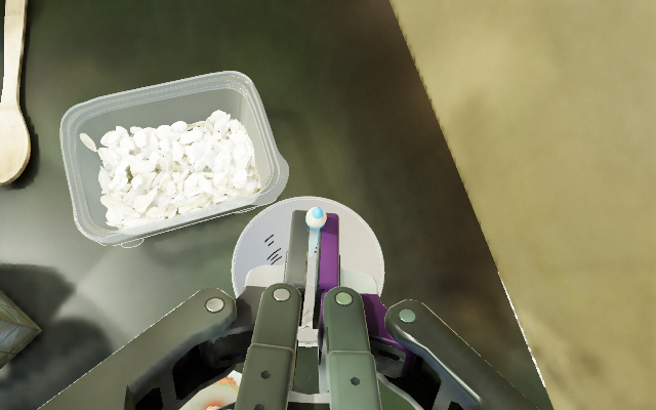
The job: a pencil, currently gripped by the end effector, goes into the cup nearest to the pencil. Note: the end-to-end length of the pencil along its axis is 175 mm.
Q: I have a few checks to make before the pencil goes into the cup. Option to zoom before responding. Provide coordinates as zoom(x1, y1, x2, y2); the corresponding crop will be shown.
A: zoom(160, 60, 510, 410)
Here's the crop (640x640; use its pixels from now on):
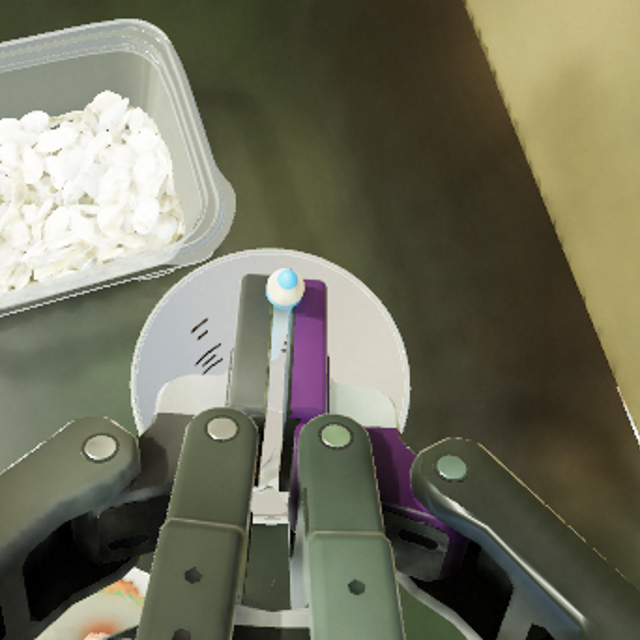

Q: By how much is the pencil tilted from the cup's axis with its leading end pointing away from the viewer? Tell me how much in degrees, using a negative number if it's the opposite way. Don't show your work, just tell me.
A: 12

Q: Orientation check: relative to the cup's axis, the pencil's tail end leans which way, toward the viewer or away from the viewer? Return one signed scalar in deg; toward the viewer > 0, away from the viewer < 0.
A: 12

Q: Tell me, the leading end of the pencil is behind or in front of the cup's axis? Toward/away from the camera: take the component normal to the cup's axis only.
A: behind

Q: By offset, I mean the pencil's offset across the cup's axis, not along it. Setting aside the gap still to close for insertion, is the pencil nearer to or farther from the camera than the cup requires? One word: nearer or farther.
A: farther

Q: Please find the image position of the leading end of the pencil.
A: [270, 351]

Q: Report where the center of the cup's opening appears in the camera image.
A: [271, 378]

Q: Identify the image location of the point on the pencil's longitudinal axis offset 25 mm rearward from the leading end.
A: [271, 345]

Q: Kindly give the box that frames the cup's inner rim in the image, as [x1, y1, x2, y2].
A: [138, 253, 404, 516]

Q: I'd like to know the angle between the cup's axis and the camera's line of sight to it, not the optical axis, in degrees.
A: 14°

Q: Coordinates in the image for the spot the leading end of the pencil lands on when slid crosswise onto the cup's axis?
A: [272, 377]

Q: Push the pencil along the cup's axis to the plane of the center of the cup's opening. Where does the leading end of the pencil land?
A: [270, 351]

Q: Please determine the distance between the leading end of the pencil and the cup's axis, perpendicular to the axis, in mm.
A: 9.7 mm
